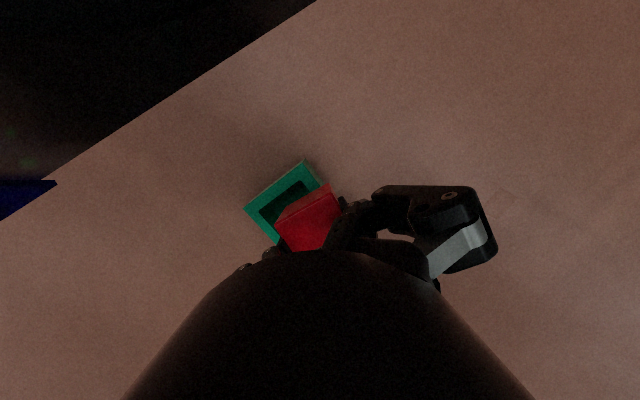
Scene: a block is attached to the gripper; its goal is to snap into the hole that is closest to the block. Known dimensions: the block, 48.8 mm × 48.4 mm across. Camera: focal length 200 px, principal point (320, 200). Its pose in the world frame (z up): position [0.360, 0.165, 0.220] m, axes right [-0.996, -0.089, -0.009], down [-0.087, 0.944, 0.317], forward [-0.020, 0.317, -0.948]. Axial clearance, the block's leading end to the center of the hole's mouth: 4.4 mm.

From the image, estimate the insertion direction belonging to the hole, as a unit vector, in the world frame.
[0.00, 0.00, -1.00]

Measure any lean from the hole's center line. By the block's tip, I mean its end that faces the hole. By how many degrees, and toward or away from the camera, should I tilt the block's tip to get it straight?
5 degrees, toward the camera.

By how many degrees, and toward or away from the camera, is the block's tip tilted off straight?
5 degrees, away from the camera.

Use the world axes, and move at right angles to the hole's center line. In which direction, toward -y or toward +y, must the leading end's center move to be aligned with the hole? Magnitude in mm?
+y, 4.8 mm

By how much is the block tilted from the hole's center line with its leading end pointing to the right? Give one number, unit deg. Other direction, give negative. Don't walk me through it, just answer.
+1

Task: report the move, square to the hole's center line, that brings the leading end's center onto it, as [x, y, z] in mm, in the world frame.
[23.1, 4.8, 0.0]

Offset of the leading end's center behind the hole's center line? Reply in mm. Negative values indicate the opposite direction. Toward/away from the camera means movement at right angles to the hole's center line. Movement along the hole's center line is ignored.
-6.9

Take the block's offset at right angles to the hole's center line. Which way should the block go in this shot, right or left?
It should go left.

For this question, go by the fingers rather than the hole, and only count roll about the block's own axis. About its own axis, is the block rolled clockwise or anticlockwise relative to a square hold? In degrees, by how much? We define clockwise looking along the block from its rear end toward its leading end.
0°

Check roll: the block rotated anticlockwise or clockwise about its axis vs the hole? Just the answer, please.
Clockwise

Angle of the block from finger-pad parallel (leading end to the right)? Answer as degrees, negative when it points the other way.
+1
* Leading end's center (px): (319, 215)
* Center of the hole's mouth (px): (295, 216)
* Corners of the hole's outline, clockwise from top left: (257, 211), (300, 179), (333, 221), (291, 249)
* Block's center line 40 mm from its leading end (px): (318, 231)
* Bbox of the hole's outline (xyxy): [257, 179, 333, 249]
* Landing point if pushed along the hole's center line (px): (319, 213)
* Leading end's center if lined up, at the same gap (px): (295, 218)
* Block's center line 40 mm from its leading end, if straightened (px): (318, 235)
